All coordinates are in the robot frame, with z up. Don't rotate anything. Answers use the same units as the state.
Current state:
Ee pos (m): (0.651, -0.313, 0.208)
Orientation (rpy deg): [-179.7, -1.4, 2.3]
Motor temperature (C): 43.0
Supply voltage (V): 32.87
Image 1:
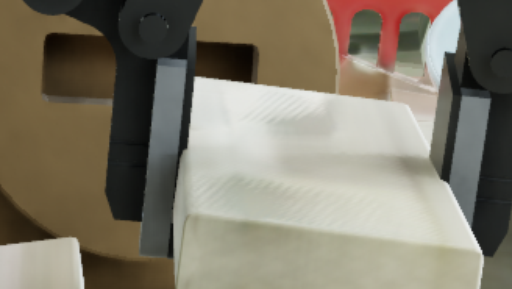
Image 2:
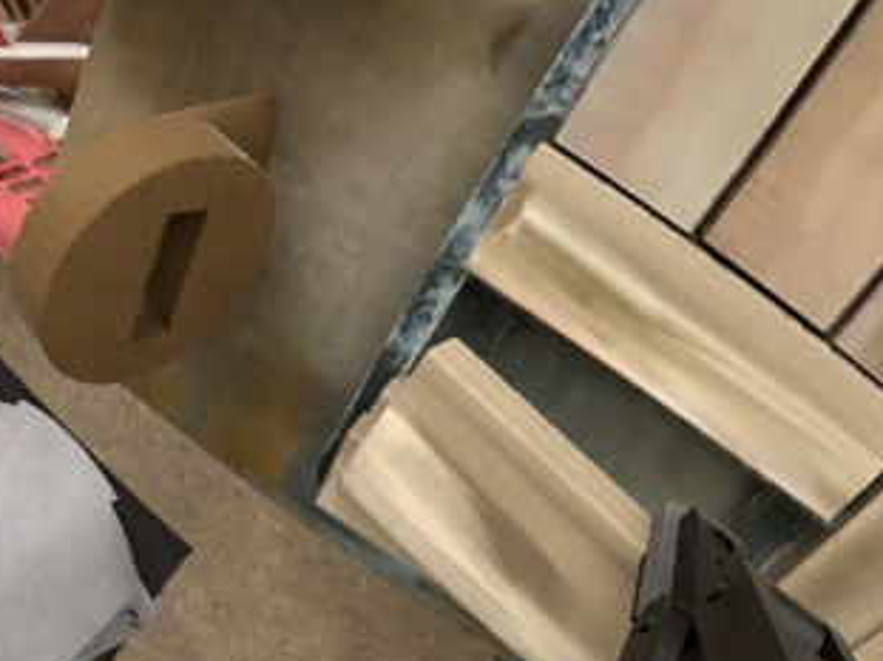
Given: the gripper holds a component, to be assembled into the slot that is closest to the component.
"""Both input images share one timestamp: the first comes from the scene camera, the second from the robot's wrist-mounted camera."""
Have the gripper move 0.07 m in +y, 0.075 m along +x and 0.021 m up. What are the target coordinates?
(0.726, -0.243, 0.229)
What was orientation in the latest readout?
[-179.7, -1.4, 2.3]
